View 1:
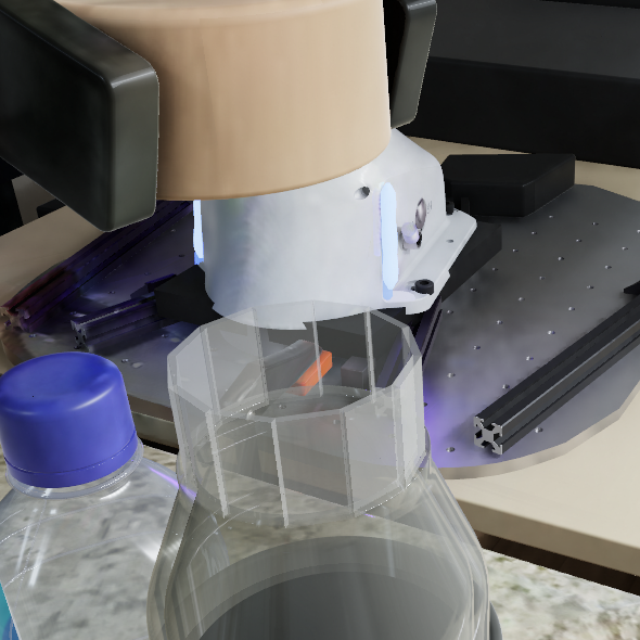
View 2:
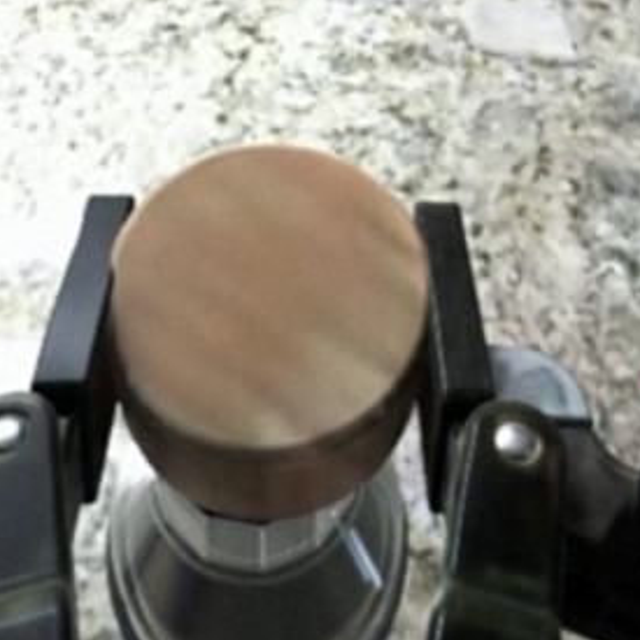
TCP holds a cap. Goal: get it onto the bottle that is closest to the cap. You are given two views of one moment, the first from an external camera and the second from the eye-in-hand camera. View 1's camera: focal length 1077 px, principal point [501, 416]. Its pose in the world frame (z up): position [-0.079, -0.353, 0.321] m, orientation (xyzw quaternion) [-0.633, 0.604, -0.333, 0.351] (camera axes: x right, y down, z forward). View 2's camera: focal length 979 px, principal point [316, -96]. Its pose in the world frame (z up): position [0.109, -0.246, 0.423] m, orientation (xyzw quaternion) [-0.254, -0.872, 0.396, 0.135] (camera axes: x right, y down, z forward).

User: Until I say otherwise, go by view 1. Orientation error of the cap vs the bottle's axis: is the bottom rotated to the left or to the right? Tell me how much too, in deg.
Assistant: 0.3° right

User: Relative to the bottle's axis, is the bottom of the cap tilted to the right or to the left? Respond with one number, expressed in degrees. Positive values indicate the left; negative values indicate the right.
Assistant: -0.3

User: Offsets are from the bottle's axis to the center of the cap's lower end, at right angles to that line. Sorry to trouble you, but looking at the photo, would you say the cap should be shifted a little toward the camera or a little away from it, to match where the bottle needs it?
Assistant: toward

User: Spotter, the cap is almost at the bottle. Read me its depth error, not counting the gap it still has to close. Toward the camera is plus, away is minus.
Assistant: -2.4 mm

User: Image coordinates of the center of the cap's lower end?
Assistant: [230, 146]

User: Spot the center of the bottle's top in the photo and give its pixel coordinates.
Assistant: [294, 354]

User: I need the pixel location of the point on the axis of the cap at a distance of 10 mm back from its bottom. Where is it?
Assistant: [220, 75]

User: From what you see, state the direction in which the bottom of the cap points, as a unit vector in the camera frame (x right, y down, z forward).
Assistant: [0.01, 0.85, 0.52]

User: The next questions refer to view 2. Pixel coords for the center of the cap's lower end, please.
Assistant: [269, 352]

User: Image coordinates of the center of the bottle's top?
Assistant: [255, 408]

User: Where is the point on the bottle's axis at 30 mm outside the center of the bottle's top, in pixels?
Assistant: [253, 329]

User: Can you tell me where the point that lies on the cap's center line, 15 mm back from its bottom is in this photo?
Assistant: [269, 306]

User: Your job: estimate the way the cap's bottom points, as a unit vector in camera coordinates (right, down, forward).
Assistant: [-0.03, 0.75, 0.66]

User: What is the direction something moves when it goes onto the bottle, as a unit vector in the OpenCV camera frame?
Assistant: [-0.03, 0.76, 0.65]

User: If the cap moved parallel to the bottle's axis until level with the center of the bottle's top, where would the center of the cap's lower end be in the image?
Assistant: [268, 440]

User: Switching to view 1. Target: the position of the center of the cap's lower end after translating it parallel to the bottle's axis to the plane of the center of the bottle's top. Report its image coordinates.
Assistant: [258, 351]

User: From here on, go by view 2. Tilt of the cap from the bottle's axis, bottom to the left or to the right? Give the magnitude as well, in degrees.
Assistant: 0.2° right
